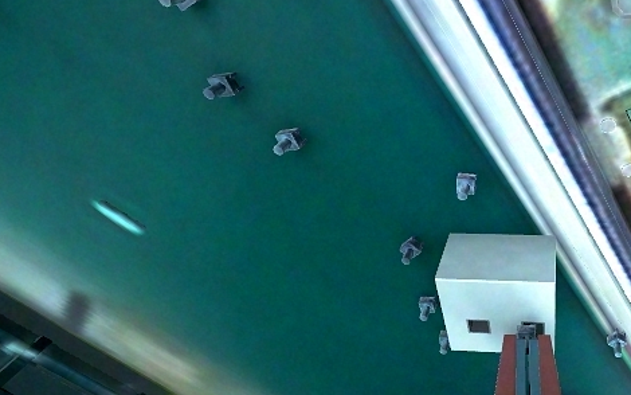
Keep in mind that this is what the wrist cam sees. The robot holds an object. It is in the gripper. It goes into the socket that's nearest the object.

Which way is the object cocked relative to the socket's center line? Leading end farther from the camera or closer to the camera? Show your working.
If it were straight, the object would be seen about 54° from end-on
It's seen about 43° from end-on
Its rear end leans 54 - 43 = 11° closer to the camera, so its leading end points farther from the camera
Answer: Farther
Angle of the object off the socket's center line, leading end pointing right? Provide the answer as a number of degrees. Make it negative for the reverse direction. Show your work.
Leading end at (527, 328)
10 mm back along its center line: (527, 349)
If it were straight, that would be at (525, 353)
The difference has a component of 1.4 px right
At about 2.94 px/mm, that's 1.4 / 2.94 = 0.5 mm
Its rear end leans asin(0.5 / 10) = 3° that way, so its leading end points left
Answer: -3
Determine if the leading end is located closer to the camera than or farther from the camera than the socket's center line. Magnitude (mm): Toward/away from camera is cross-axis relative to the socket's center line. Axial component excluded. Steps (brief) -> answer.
Leading end at (527, 328), socket at (533, 328)
Gap along the axis ≈ 1.9 mm
Pushed straight in, it lands at (527, 324)
Its miss has a component of 4.2 px closer to the camera
Scale that way ≈ 1.71 px/mm
Offset = 4.2 / 1.71 = 2.5 mm
Answer: Closer, 2.5 mm
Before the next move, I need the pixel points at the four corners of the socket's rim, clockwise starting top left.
(522, 322), (543, 323), (543, 335), (523, 334)
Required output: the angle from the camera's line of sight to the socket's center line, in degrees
54°
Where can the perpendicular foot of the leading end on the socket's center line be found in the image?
(532, 333)
